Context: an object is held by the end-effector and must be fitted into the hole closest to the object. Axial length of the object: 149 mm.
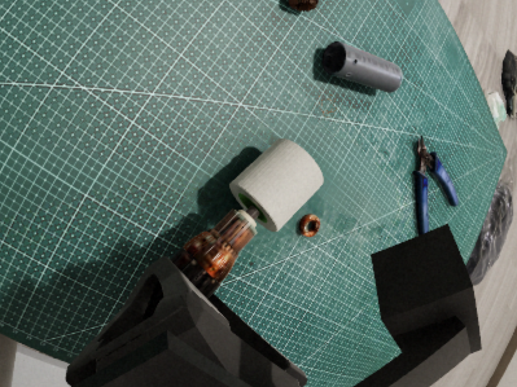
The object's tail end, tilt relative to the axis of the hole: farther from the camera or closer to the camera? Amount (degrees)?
Farther, 1 deg
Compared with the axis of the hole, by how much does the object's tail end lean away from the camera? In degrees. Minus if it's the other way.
+1
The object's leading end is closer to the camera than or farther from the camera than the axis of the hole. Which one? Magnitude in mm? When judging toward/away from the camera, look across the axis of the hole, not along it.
Hard to tell from this view: somewhere between 12 mm closer and 3 mm farther. A closer look or another angle would help.
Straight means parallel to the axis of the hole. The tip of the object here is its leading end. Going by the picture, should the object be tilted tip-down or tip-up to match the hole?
tip-down
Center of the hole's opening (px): (252, 208)
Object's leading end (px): (255, 209)
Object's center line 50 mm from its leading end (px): (192, 274)
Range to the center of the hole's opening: 20.2 cm
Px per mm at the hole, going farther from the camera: 0.4
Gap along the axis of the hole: 2 mm
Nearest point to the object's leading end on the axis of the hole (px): (250, 210)
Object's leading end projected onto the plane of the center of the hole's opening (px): (257, 207)
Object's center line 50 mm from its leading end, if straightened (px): (190, 272)
